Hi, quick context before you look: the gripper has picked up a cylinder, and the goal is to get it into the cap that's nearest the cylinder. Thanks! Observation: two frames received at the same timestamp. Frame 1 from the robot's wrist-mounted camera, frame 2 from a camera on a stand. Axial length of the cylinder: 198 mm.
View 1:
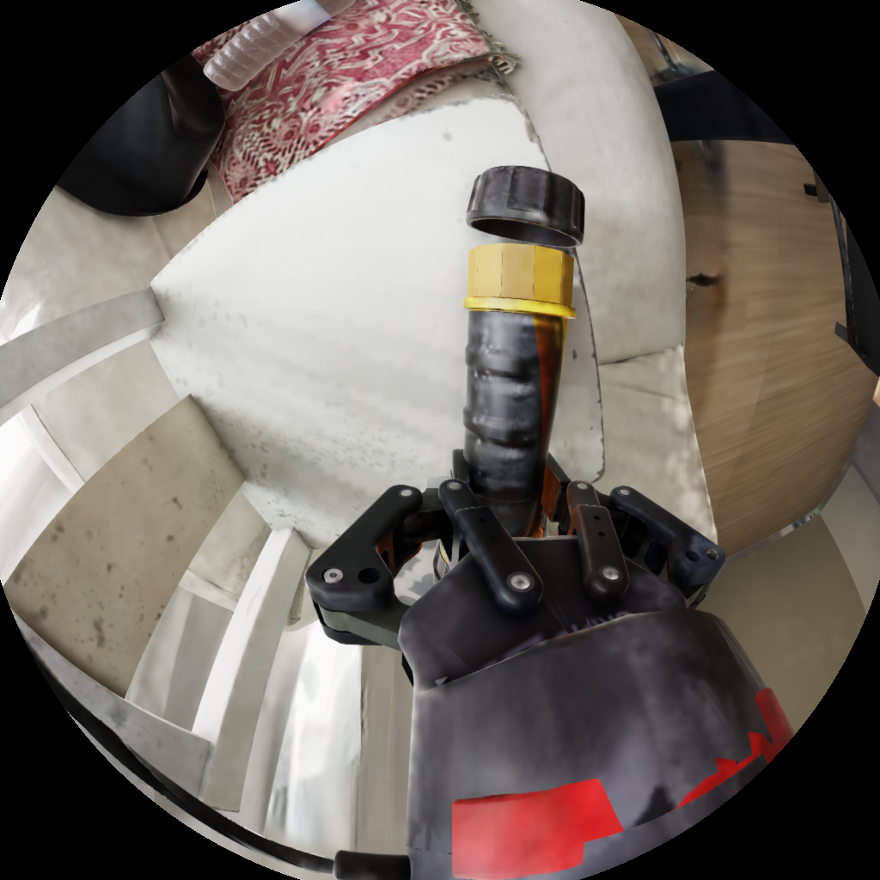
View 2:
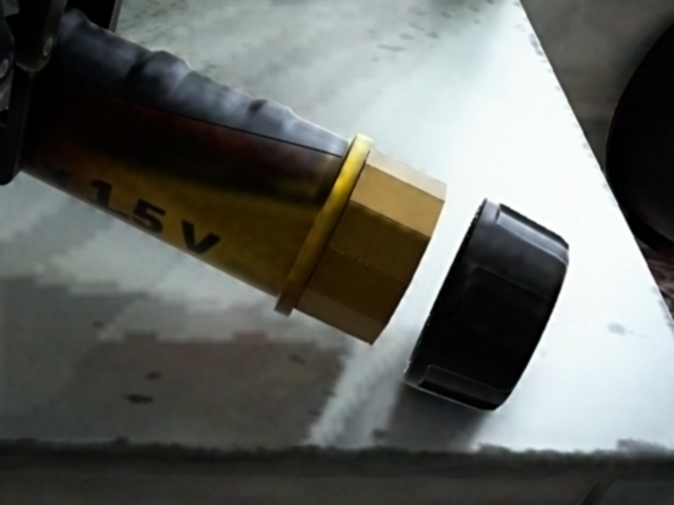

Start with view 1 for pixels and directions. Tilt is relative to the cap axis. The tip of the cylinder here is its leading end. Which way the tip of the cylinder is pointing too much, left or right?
It points too much to the left.

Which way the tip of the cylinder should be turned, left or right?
It should be turned to the right.

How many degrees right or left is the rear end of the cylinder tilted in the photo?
7° right.

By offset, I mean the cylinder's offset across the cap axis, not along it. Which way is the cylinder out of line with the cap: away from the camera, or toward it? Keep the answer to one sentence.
It is out of line toward the camera.

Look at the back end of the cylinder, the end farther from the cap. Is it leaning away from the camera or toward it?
Toward it

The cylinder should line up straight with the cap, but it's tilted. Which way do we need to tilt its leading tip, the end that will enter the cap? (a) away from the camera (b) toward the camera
b

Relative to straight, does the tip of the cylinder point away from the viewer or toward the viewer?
away
